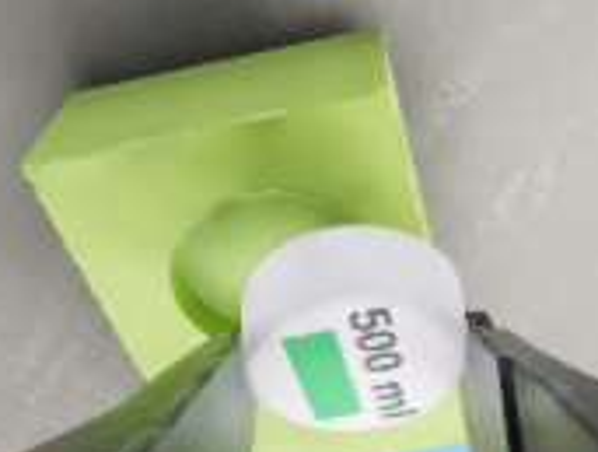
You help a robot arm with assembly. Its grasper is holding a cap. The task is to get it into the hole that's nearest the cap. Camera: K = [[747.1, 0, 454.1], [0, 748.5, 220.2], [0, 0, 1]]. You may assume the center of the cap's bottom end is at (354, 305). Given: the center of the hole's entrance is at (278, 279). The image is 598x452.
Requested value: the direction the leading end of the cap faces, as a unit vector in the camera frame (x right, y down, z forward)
[-0.13, -0.66, 0.74]
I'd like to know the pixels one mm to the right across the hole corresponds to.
6.0
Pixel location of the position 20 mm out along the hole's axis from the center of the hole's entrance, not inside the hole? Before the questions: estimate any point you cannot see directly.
(270, 362)
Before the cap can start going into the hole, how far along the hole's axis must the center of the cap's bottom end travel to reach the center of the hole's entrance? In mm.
16 mm
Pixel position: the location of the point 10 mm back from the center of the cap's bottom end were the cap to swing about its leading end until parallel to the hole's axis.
(356, 351)
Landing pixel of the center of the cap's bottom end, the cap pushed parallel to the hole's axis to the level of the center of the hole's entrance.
(352, 246)
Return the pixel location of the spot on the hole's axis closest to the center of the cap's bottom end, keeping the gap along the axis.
(272, 341)
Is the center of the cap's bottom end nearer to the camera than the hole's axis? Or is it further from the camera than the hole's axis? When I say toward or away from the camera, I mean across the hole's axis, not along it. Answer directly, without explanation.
Nearer
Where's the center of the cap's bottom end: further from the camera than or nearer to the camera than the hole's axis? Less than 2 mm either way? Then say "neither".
Nearer
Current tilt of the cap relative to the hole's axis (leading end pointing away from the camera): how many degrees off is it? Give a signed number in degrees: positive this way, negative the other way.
-8.2
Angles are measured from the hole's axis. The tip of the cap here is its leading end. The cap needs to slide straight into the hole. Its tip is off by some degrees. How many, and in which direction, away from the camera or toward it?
8.2 degrees, toward the camera.
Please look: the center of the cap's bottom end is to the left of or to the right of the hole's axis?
Right
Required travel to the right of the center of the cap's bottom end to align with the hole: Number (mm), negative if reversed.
-12
